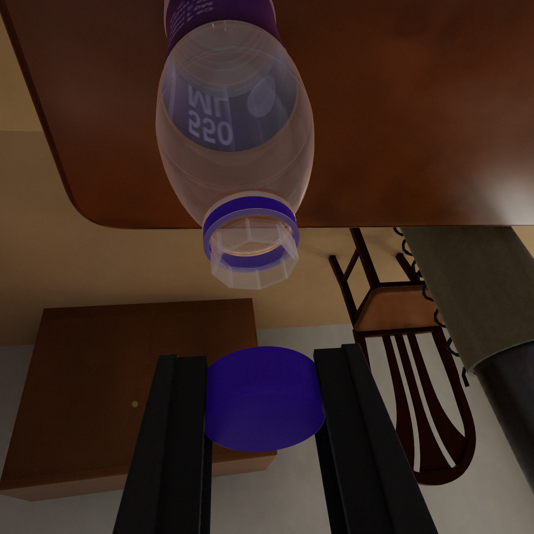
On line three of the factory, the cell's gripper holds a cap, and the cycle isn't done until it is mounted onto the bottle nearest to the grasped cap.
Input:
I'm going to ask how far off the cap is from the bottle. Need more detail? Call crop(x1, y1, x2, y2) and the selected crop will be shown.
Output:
crop(120, 210, 400, 490)
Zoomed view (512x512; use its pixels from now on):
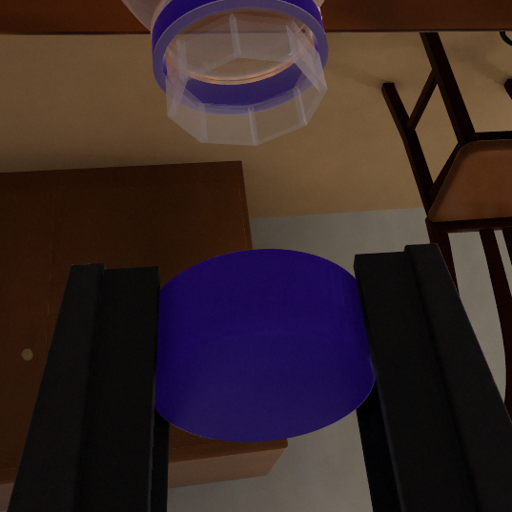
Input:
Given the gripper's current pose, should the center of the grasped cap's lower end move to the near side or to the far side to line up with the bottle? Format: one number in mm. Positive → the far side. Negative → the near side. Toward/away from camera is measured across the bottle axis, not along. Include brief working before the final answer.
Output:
Leading end at (258, 317), bottle at (247, 103)
Gap along the axis ≈ 33.6 mm
Pushed straight on, it lands at (235, 132)
Its miss has a component of 27.8 px to the far side
Scale that way ≈ 3.26 px/mm
Offset = 27.8 / 3.26 = 8.5 mm
Answer: -8.5
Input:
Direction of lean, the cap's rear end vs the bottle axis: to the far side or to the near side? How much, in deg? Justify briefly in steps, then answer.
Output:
If it were straight, the cap would be seen about 72° from end-on
It's seen about 57° from end-on
Its rear end leans 72 - 57 = 15° to the near side, so its leading end points to the far side
Answer: 15 deg to the near side
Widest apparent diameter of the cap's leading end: 217 px
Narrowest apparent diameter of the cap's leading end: 126 px
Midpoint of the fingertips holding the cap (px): (258, 305)
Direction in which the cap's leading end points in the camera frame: [-0.08, -0.63, 0.77]
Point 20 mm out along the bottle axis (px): (262, 208)
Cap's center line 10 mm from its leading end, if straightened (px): (267, 386)
